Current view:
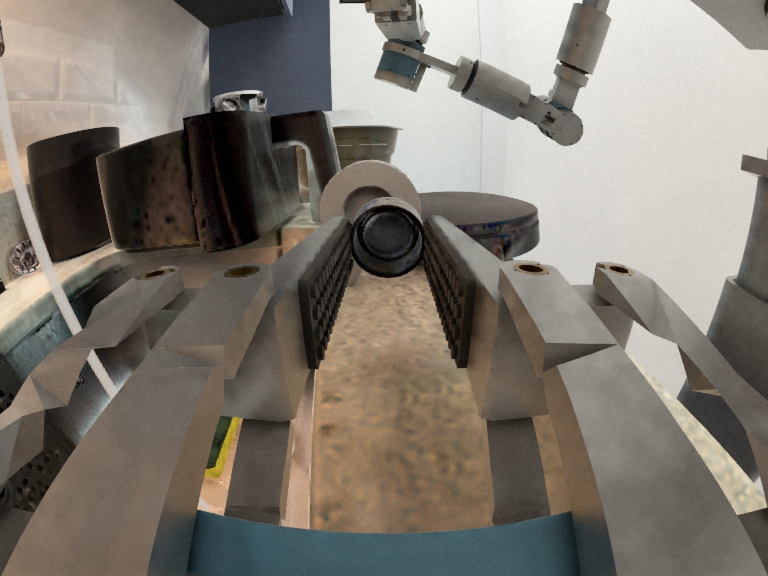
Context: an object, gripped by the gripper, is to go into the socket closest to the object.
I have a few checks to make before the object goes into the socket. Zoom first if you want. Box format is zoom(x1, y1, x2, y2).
zoom(320, 120, 500, 300)
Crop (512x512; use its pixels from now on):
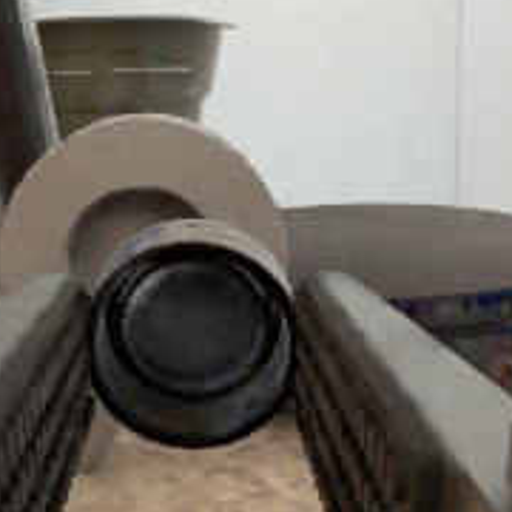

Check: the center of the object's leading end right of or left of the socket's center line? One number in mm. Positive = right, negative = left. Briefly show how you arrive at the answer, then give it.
Leading end at (193,315), socket at (141,263)
Gap along the axis ≈ 48.8 mm
Pushed straight in, it lands at (191,249)
Its miss has a component of 50.5 px right
Scale that way ≈ 5.16 px/mm
Offset = 50.5 / 5.16 = 9.8 mm
Answer: +9.8

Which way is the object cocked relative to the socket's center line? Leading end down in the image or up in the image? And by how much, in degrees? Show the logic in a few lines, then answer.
Leading end at (193,315)
10 mm back along its center line: (192,338)
If it were straight, that would be at (193,334)
The difference has a component of 4.6 px down in the image
At about 7.07 px/mm, that's 4.6 / 7.07 = 0.7 mm
Its rear end leans asin(0.7 / 10) = 4° that way, so its leading end points up in the image
Answer: Up, 4 degrees

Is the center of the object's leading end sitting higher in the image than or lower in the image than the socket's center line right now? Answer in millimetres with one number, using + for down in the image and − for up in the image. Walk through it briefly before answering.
Leading end at (193,315), socket at (141,263)
Gap along the axis ≈ 48.8 mm
Pushed straight in, it lands at (191,249)
Its miss has a component of 13.8 px up in the image
Scale that way ≈ 5.01 px/mm
Offset = 13.8 / 5.01 = 2.8 mm
Answer: -2.8

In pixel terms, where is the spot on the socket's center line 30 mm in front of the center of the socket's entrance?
(132,301)
